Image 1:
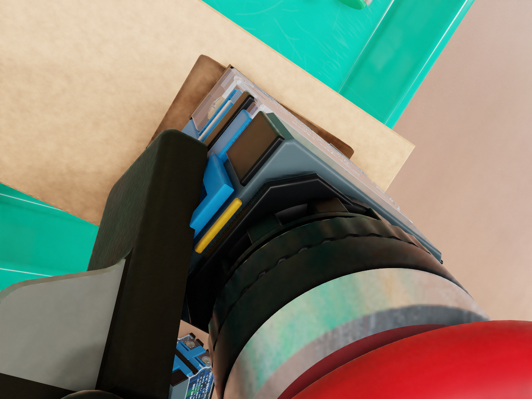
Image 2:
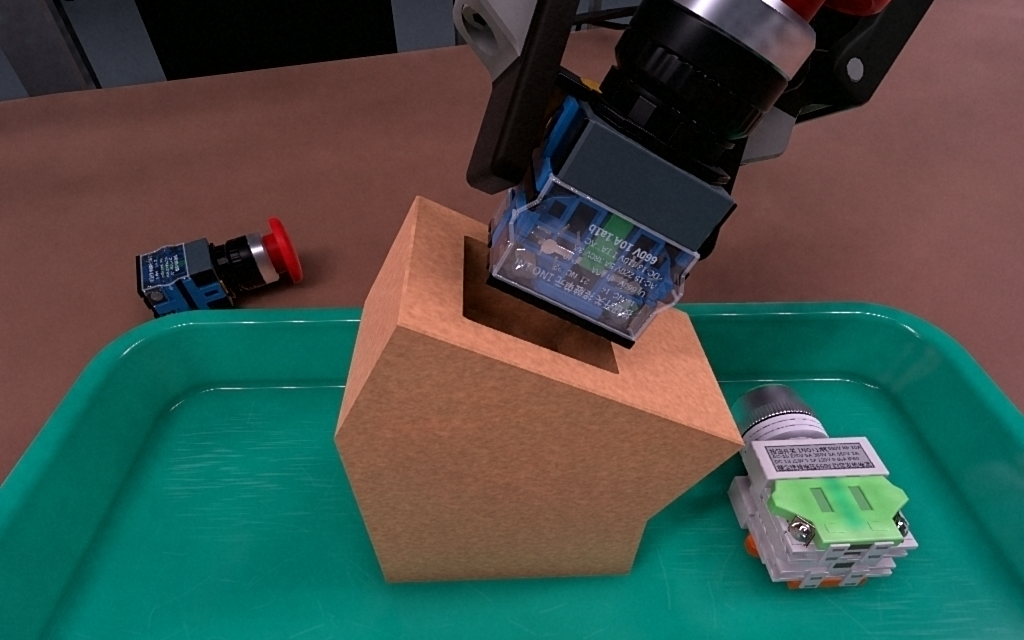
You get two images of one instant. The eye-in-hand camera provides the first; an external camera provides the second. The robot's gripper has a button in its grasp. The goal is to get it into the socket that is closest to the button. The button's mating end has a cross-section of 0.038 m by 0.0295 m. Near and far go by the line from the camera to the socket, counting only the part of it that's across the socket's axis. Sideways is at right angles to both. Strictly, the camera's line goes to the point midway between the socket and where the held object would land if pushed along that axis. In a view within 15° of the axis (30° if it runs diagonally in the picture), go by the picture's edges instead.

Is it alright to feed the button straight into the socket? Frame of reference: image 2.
No. Swing the button's tail end 3° right and 6° toward the camera, pivoting on its leading end. Roll it 6° counterclockwise, as seen from its tail end. Then guide it straight in.

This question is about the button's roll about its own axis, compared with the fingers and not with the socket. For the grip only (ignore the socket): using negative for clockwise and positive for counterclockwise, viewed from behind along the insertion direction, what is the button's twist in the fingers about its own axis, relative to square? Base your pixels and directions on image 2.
-7°

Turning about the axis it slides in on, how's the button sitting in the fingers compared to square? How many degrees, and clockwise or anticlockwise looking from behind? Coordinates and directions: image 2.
7 degrees clockwise
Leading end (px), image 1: [251, 176]
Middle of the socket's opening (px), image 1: [244, 168]
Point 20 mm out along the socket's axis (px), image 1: [274, 201]
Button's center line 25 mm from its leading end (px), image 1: [284, 239]
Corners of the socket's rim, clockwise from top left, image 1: [201, 51], [355, 149], [280, 266], [121, 189]
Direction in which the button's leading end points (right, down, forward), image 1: [-0.22, -0.43, 0.88]
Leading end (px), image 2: [554, 284]
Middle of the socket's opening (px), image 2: [539, 302]
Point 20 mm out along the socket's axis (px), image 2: [587, 237]
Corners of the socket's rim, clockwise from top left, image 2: [464, 234], [597, 291], [620, 375], [462, 317]
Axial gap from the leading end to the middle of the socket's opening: 6.2 mm
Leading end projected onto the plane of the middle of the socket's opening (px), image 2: [540, 303]
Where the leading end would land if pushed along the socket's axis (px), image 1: [243, 167]

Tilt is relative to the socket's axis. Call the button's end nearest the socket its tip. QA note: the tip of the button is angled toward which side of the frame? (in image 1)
Right

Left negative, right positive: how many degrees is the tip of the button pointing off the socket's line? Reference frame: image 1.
3°
